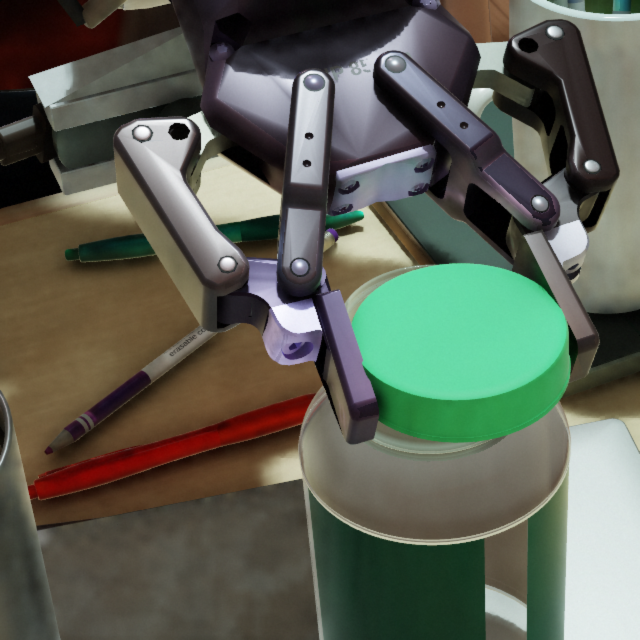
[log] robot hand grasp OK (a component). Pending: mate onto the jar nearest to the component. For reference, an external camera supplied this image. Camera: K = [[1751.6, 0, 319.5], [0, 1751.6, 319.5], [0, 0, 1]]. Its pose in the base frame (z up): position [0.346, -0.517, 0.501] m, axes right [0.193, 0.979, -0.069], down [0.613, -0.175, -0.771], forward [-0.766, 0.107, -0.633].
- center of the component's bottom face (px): (459, 367)
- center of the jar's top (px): (429, 319)
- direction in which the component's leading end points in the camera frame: [0.07, 0.78, 0.63]
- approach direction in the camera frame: [0.07, 0.77, 0.63]
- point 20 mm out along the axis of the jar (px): (427, 263)
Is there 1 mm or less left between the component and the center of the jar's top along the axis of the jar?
no
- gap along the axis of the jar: 5.0 mm
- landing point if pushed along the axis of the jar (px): (459, 380)
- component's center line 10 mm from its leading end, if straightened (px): (458, 338)
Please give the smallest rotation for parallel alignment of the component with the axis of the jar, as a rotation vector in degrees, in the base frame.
[0, 0, 0]
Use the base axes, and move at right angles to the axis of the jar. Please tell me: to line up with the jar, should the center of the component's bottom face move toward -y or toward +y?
-y
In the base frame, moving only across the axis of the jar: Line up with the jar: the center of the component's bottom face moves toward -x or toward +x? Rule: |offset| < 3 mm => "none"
-x
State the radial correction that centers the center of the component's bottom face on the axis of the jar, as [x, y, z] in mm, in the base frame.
[-27.5, -1.6, 0.0]
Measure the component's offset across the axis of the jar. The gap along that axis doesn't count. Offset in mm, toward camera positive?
26.4 mm
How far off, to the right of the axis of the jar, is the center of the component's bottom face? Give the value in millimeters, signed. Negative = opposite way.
7.8
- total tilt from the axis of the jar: 0°
